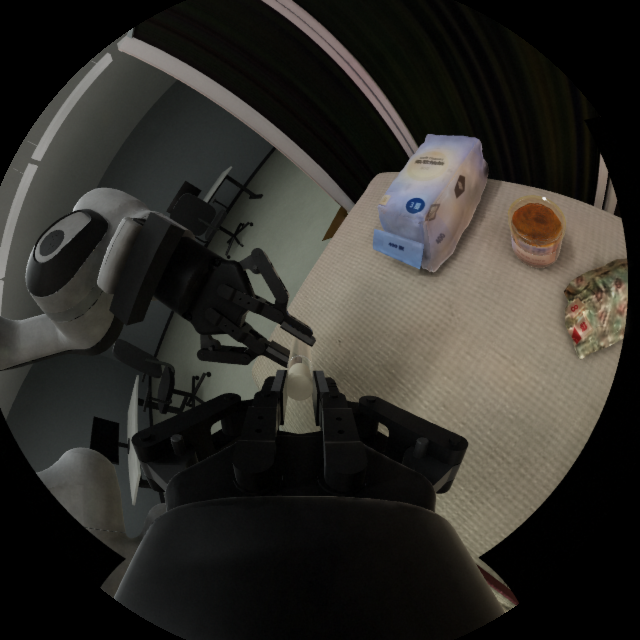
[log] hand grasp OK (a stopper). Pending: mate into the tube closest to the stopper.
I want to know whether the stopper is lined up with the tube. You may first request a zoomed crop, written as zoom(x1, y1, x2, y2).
zoom(250, 320, 350, 420)
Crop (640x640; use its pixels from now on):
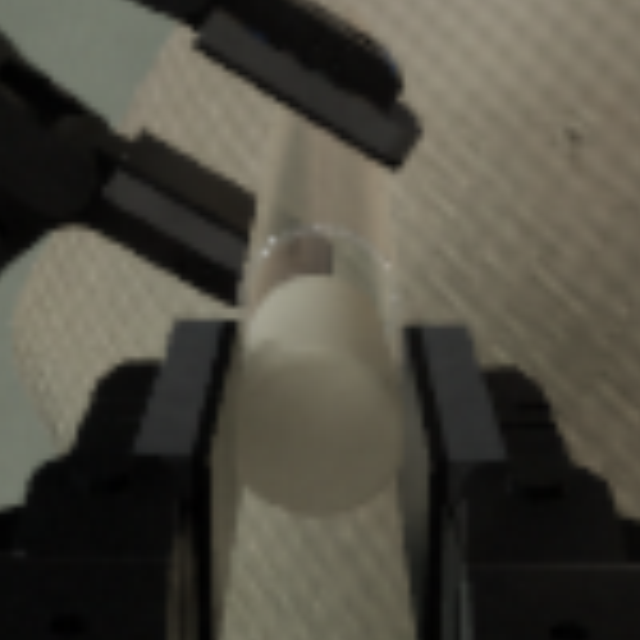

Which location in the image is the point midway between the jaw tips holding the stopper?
(320, 432)

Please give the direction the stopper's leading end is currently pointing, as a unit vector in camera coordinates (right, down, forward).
[-0.07, -0.15, 0.99]

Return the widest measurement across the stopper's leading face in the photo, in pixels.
135 px

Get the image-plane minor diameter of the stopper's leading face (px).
124 px

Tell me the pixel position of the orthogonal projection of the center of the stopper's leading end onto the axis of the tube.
(319, 320)

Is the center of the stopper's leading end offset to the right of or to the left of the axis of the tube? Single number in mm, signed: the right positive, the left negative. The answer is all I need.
-0.1

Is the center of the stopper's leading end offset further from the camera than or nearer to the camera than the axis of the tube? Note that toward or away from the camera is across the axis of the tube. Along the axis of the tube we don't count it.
further

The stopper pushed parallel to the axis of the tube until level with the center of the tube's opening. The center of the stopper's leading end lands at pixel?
(318, 318)

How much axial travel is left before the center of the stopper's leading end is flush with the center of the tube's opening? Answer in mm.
6.2 mm

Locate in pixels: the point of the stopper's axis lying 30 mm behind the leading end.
(315, 438)

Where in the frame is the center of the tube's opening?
(319, 303)

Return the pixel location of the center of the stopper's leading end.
(317, 335)

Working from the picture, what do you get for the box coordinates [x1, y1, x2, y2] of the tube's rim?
[249, 236, 389, 367]

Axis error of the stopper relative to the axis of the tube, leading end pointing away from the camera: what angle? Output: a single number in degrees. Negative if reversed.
0

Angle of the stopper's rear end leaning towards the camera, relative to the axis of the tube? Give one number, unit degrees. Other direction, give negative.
0
